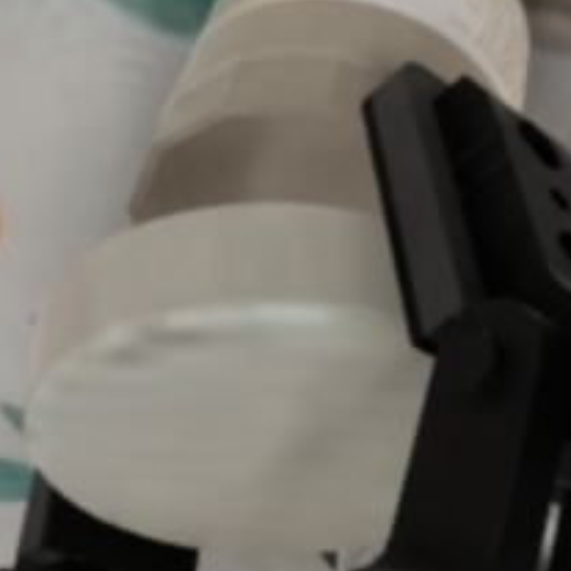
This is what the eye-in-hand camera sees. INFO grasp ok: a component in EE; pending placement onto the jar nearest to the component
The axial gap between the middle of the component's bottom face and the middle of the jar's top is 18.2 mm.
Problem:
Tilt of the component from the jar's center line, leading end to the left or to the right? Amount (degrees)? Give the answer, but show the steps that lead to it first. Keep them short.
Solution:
Leading end at x=273, y=349
10 mm back along its center line: x=273, y=427
If it were straight, that would be at x=252, y=419
The difference has a component of 22.0 px to the right
At about 9.05 px/mm, that's 22.0 / 9.05 = 2.4 mm
Its rear end leans asin(2.4 / 10) = 14° that way, so its leading end points to the left
Answer: 14° left

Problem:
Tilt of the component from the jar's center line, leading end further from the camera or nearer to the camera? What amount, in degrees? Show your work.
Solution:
If it were straight, the component would be seen about 53° from end-on
It's seen about 58° from end-on
Its rear end leans 58 - 53 = 5° further from the camera, so its leading end points nearer to the camera
Answer: 5° nearer

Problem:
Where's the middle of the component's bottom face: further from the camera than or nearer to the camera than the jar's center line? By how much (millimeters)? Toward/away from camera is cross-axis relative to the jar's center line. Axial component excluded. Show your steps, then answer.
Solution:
Leading end at x=273, y=349, jar at x=308, y=249
Gap along the axis ≈ 18.2 mm
Pushed straight on, it lands at x=307, y=238
Its miss has a component of 10.1 px nearer to the camera
Scale that way ≈ 5.3 px/mm
Offset = 10.1 / 5.3 = 1.9 mm
Answer: 1.9 mm nearer
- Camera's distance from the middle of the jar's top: 16.1 cm
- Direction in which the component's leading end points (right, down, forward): [0.00, -0.70, 0.71]
